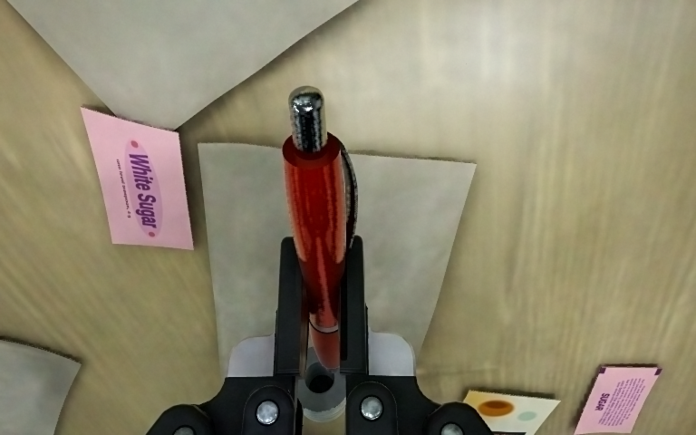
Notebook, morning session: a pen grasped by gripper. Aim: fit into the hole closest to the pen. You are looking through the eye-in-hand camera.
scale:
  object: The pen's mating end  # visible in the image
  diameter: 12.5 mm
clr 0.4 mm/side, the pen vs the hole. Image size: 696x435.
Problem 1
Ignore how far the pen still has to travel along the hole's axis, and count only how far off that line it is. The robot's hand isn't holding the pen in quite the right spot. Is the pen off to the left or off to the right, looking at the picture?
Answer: It's off to the right.

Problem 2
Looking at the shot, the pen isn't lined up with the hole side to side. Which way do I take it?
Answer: Left

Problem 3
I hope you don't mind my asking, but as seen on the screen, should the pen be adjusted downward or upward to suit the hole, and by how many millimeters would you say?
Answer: Downward, 1 mm

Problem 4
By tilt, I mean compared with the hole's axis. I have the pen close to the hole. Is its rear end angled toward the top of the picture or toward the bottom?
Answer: Top

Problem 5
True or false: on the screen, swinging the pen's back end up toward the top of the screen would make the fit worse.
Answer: True
